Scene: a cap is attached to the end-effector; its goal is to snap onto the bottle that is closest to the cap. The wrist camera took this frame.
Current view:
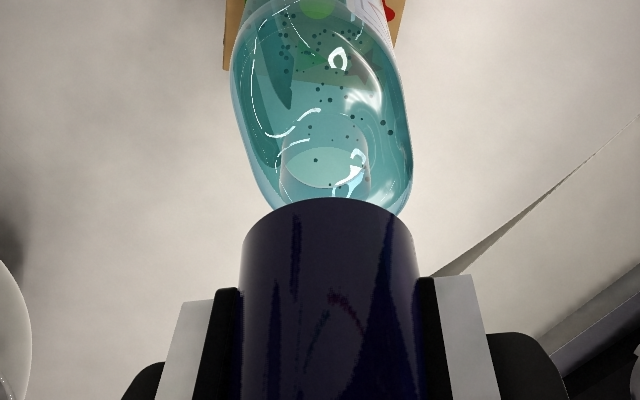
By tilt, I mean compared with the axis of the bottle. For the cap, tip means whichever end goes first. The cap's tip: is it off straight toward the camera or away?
Toward, by 9°.
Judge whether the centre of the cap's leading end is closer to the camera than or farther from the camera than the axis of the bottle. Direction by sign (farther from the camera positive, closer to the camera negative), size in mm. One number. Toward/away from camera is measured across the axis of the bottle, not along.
-5
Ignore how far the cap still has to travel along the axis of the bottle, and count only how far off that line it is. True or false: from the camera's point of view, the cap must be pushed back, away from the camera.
True
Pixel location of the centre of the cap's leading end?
[327, 254]
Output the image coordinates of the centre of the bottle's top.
[322, 152]
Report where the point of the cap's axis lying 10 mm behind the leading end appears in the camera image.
[331, 321]
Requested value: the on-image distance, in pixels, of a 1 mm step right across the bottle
5.7
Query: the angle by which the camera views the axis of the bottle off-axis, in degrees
33
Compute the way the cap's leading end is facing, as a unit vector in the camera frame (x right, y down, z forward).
[-0.03, -0.73, 0.68]
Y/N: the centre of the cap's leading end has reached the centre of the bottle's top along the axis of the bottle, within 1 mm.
no
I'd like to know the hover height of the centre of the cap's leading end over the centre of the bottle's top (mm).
32
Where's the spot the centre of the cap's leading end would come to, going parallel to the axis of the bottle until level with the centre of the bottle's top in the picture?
[324, 127]
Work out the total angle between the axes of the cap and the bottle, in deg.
9
